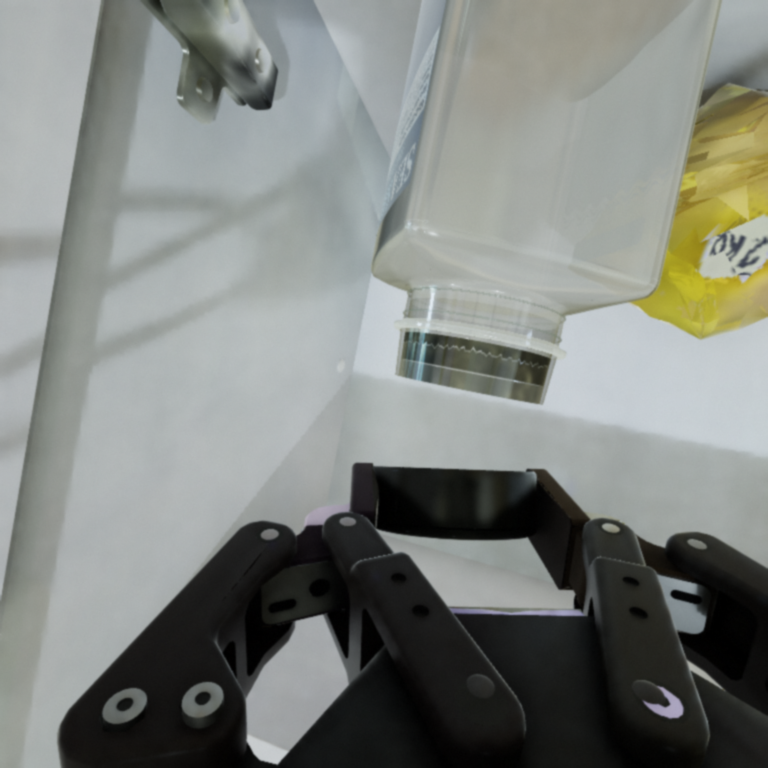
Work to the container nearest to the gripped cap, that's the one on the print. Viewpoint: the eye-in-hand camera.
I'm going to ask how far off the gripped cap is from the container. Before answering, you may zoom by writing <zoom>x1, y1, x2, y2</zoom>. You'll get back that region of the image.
<zoom>340, 350, 620, 630</zoom>
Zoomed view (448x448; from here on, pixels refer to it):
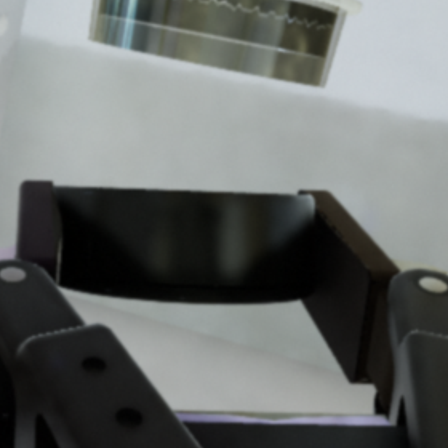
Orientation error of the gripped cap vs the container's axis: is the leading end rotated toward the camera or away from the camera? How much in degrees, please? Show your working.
Leading end at (178, 190)
10 mm back along its center line: (177, 238)
If it were straight, that would be at (168, 236)
The difference has a component of 2.2 px toward the camera
At about 1.18 px/mm, that's 2.2 / 1.18 = 1.9 mm
Its back end leans asin(1.9 / 10) = 11° that way, so its leading end points away from the camera
Answer: 11° away
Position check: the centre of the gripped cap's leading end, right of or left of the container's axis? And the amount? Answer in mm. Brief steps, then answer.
Leading end at (178, 190), container at (203, 62)
Gap along the axis ≈ 27.5 mm
Pushed straight on, it lands at (204, 62)
Its miss has a component of 0.6 px right
Scale that way ≈ 4.88 px/mm
Offset = 0.6 / 4.88 = 0.1 mm
Answer: 0.1 mm right
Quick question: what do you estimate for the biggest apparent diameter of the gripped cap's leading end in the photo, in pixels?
265
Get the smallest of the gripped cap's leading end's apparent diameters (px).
4
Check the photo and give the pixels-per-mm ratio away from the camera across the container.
0.1
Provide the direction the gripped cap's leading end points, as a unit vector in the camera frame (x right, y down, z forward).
[0.04, -0.98, 0.17]
